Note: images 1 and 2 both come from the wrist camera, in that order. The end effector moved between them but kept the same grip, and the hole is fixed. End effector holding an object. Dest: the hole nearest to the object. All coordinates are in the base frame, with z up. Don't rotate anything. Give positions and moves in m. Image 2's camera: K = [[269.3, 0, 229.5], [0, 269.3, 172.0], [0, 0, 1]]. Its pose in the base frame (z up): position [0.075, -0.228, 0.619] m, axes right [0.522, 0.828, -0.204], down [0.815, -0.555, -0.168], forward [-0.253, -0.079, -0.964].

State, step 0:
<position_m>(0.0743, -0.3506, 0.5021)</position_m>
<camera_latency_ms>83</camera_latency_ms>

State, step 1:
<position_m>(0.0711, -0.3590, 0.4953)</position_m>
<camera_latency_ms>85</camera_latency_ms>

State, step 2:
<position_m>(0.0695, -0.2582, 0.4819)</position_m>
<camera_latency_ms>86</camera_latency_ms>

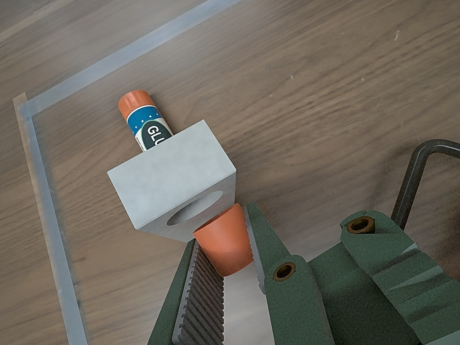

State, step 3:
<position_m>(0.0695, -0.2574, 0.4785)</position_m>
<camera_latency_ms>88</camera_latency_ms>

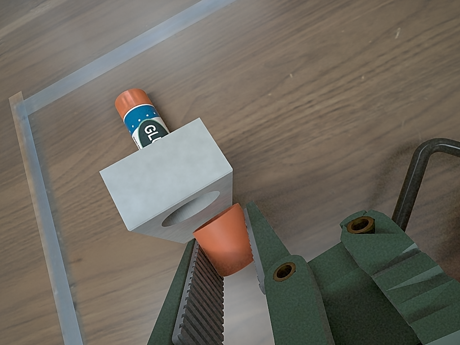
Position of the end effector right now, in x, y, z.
(0.0695, -0.2574, 0.4785)
